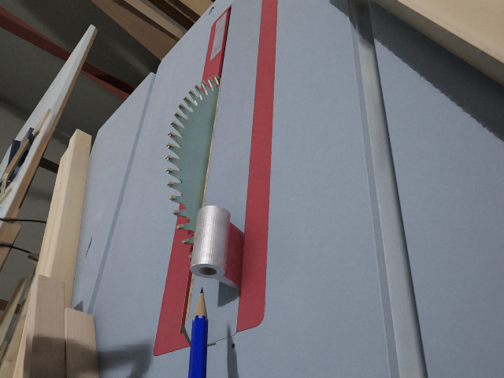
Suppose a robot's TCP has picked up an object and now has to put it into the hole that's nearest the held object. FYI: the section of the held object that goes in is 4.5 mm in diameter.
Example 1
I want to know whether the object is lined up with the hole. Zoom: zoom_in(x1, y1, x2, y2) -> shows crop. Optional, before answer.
zoom_in(150, 230, 280, 360)
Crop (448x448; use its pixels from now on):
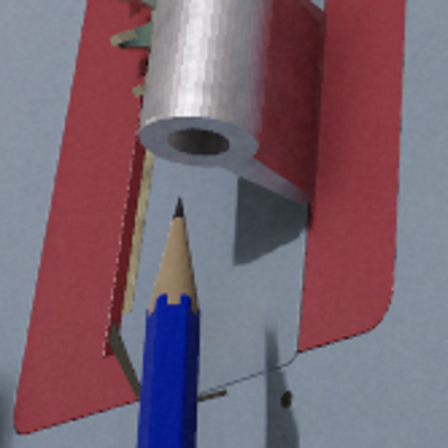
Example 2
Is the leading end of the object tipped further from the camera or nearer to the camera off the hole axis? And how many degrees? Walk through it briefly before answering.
If it were straight, the object would be seen about 68° from end-on
It's seen about 43° from end-on
Its back end leans 68 - 43 = 25° nearer to the camera, so its leading end points further from the camera
Answer: Further, 25°
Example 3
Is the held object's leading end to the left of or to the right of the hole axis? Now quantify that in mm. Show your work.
Leading end at (180, 198), hole at (198, 142)
Gap along the axis ≈ 10.1 mm
Pushed straight in, it lands at (188, 128)
Its miss has a component of 11.6 px to the left
Scale that way ≈ 7.17 px/mm
Offset = 11.6 / 7.17 = 1.6 mm
Answer: Left, 1.6 mm
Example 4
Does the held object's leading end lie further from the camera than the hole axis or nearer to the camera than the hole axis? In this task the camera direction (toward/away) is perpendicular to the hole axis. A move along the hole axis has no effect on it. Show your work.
Leading end at (180, 198), hole at (198, 142)
Gap along the axis ≈ 10.1 mm
Pushed straight in, it lands at (188, 128)
Its miss has a component of 12.7 px nearer to the camera
Scale that way ≈ 3.01 px/mm
Offset = 12.7 / 3.01 = 4.2 mm
Answer: Nearer
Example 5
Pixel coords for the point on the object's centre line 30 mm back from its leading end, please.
(170, 378)
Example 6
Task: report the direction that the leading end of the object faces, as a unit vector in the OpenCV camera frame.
[-0.06, -0.51, 0.86]
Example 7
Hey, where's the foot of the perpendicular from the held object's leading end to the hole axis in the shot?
(190, 211)
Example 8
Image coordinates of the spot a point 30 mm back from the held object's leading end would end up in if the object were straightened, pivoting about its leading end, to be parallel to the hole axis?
(151, 429)
